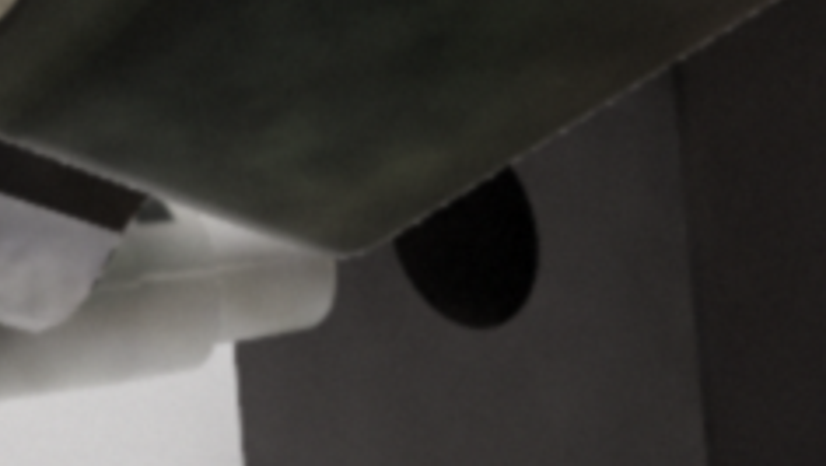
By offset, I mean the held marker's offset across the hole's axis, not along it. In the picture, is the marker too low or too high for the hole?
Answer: It's too low in the picture.
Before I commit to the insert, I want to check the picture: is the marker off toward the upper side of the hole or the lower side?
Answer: It's off toward the lower side in the picture.
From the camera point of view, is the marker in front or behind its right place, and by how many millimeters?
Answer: Behind, 1.5 mm
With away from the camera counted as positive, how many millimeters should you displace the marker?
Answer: -1.5 mm
